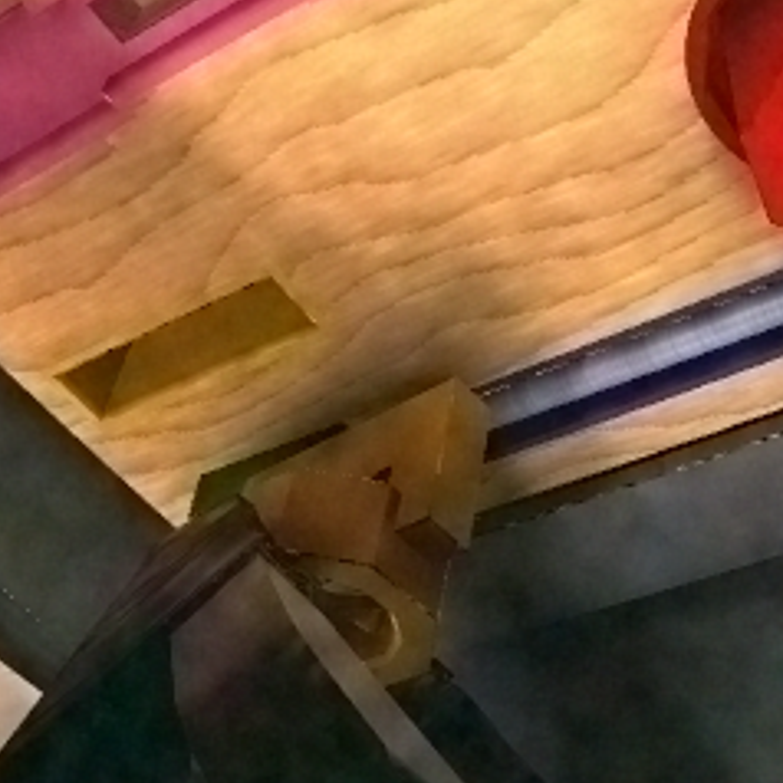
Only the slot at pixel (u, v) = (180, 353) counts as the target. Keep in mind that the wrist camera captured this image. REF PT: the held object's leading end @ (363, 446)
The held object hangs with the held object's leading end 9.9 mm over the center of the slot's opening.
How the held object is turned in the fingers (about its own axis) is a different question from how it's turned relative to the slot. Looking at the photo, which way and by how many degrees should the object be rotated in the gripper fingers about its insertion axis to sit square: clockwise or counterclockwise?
clockwise, 5°
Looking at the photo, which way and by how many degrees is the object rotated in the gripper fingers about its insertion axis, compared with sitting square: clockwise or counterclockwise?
counterclockwise, 5°
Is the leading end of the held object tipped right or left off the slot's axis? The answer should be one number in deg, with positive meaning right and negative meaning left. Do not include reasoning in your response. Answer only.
+1
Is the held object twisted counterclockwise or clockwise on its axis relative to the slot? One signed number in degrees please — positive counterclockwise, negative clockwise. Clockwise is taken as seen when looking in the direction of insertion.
+6
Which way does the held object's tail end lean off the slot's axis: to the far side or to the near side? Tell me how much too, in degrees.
0 degrees
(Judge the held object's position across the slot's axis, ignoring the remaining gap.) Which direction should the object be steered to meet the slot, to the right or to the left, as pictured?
It should be steered to the left.
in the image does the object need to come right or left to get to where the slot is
left
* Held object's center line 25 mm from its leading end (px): (324, 605)
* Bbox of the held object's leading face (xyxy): [245, 374, 493, 508]
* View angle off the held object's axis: 49 degrees
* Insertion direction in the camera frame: [0.15, -0.65, 0.74]
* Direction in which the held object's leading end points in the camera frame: [0.17, -0.64, 0.75]
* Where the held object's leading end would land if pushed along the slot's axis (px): (376, 389)
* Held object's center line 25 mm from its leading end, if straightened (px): (327, 607)
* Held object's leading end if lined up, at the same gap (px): (161, 408)
